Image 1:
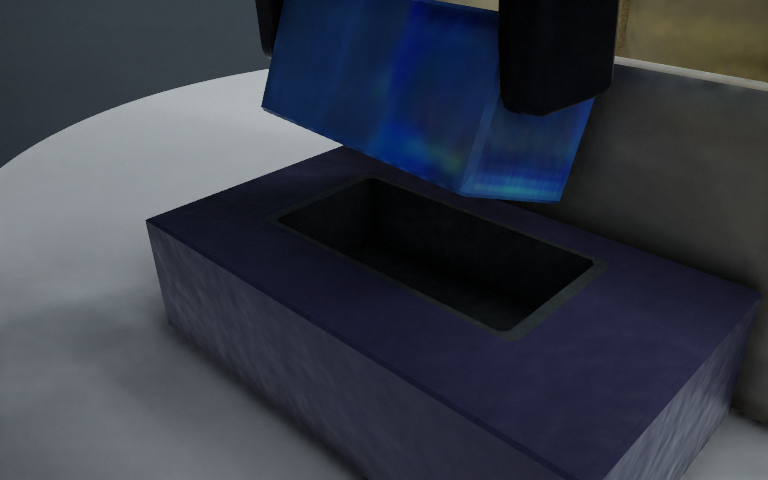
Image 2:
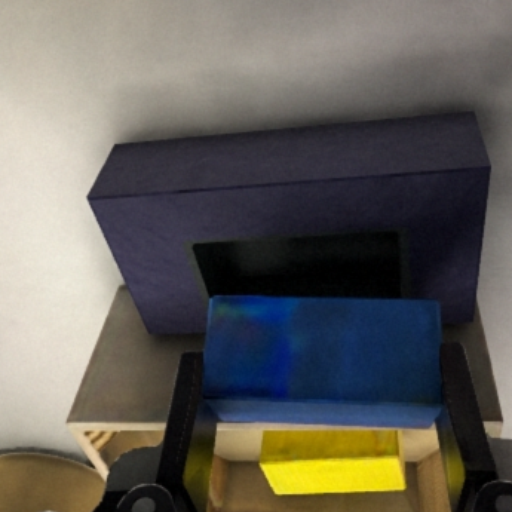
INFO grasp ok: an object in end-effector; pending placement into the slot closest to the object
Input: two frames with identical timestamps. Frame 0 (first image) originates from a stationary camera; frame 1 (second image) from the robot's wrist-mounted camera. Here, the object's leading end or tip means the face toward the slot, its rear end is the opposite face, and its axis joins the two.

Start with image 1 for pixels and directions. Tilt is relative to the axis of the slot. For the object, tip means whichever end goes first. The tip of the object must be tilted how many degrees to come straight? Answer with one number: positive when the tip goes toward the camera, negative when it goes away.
-15°
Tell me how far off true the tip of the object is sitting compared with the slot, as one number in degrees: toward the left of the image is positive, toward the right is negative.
16°
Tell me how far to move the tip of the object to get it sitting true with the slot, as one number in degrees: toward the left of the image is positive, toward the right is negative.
-16°
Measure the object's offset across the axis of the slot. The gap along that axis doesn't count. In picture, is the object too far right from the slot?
No
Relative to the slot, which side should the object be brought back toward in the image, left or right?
Right
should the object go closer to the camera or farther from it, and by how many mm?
closer to the camera, 6.1 mm
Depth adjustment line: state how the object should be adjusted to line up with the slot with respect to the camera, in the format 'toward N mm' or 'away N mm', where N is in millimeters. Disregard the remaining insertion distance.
toward 6.1 mm
